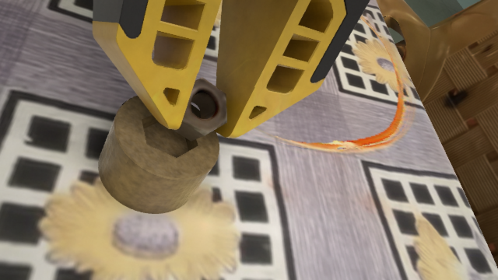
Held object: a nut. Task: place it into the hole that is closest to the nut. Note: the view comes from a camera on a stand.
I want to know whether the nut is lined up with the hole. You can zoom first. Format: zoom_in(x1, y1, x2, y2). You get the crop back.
zoom_in(120, 50, 280, 210)
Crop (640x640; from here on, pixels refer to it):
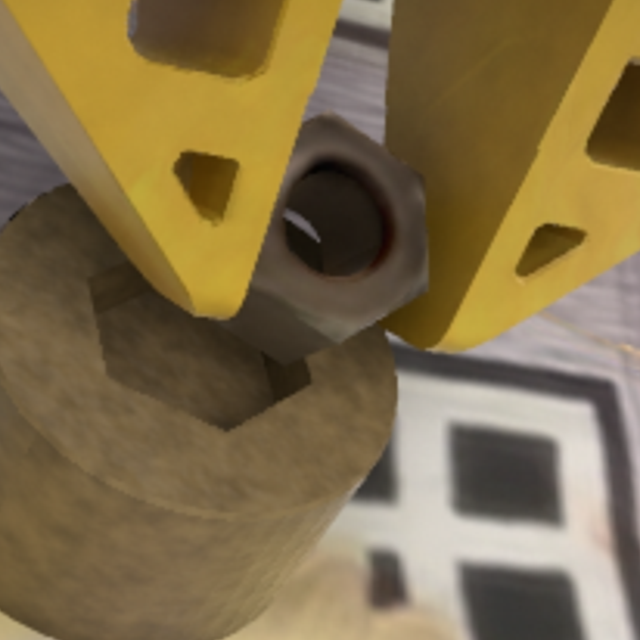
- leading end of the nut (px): (276, 255)
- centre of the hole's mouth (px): (201, 331)
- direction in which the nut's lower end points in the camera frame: [-0.53, 0.17, 0.83]
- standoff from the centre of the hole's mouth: 5.1 mm
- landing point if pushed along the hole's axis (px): (257, 290)
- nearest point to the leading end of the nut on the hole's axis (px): (221, 296)
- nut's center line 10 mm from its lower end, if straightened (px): (317, 183)
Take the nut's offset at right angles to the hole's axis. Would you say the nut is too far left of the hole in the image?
No
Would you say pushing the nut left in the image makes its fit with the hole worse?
No
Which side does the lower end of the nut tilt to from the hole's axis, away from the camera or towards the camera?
away
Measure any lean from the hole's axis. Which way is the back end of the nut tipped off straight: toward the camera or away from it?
The back end is tipped toward the camera.
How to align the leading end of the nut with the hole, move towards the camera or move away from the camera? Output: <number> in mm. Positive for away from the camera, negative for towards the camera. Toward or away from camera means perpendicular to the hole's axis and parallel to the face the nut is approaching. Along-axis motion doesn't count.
-8.3
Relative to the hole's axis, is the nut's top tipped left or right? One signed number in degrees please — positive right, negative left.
14
